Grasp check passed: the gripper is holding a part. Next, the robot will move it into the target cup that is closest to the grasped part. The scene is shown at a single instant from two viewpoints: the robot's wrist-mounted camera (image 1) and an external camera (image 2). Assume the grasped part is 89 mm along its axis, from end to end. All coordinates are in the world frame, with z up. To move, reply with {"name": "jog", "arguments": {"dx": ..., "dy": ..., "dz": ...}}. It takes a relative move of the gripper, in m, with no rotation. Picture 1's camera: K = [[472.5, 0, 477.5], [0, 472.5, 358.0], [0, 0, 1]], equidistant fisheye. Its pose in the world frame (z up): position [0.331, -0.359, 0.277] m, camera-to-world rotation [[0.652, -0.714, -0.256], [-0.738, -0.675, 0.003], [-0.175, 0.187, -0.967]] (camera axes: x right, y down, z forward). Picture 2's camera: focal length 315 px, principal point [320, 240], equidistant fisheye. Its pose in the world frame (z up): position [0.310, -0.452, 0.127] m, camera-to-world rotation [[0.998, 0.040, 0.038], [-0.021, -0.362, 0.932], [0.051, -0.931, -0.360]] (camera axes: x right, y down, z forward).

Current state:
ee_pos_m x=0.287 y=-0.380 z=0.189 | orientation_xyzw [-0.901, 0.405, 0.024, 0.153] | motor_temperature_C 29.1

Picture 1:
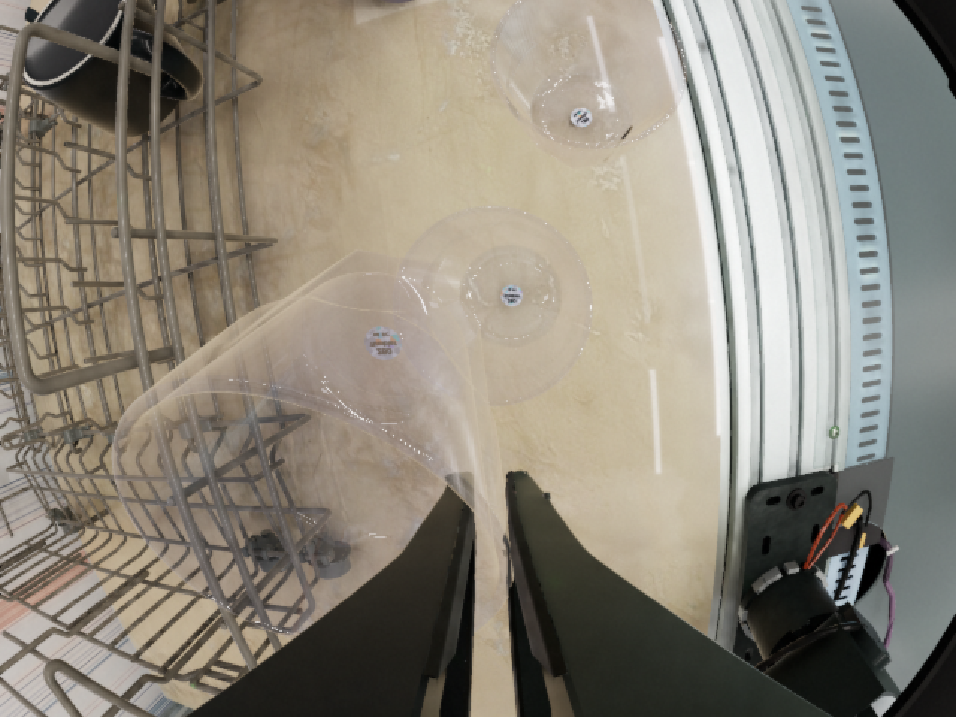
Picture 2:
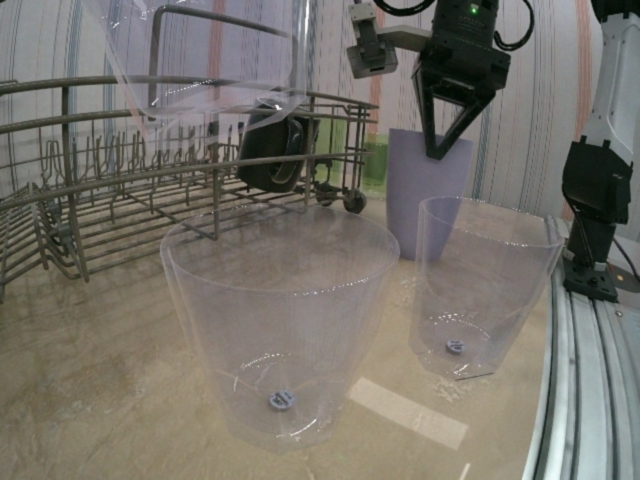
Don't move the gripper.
{"name": "jog", "arguments": {"dx": 0.000, "dy": 0.000, "dz": 0.000}}
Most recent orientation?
[-0.901, 0.405, 0.024, 0.153]
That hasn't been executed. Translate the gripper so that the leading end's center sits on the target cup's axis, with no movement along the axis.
{"name": "jog", "arguments": {"dx": 0.025, "dy": -0.017, "dz": 0.000}}
